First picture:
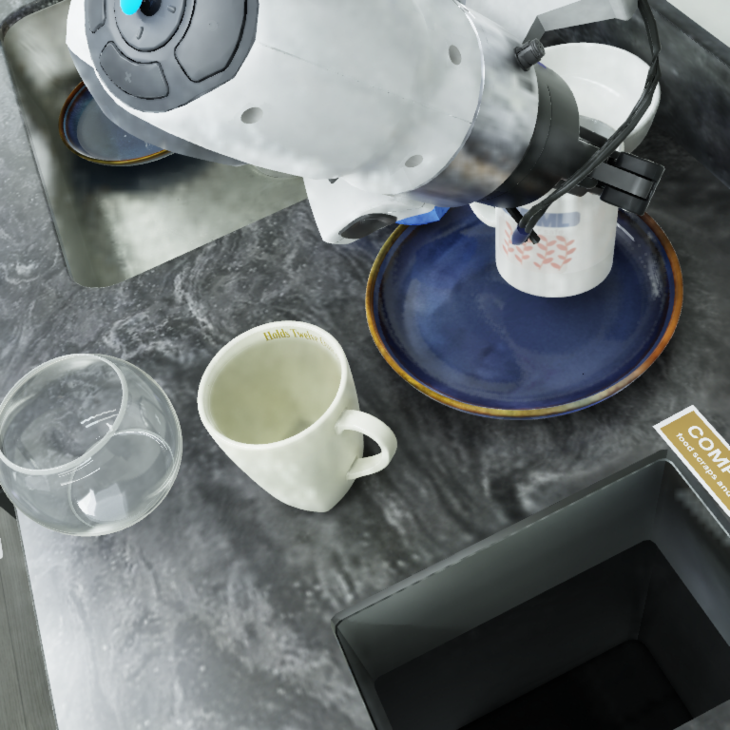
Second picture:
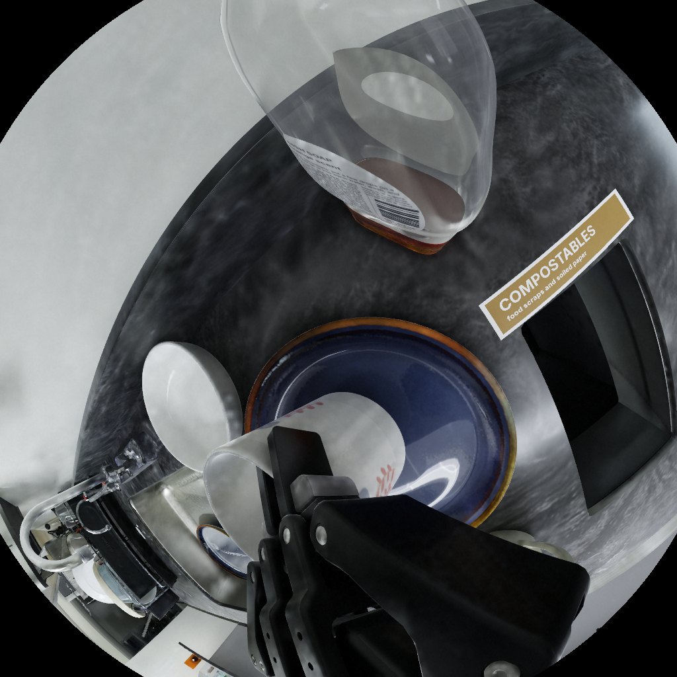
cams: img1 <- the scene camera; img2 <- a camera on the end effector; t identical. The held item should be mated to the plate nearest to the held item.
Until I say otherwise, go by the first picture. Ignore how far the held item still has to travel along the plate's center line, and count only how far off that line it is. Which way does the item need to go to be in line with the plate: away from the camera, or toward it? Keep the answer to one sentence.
It needs to go toward the camera.

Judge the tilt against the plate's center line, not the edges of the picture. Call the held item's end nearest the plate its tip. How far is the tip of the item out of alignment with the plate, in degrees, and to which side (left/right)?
3 degrees, left

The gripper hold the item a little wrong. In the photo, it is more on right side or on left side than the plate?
Right side

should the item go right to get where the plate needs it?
no

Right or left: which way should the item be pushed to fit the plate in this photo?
It should be pushed to the left.

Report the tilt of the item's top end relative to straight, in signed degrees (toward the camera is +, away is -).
-10°

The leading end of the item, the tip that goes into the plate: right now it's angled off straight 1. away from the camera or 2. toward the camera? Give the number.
2

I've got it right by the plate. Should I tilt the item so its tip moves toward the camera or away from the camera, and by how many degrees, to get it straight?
Tip away from the camera, 10°
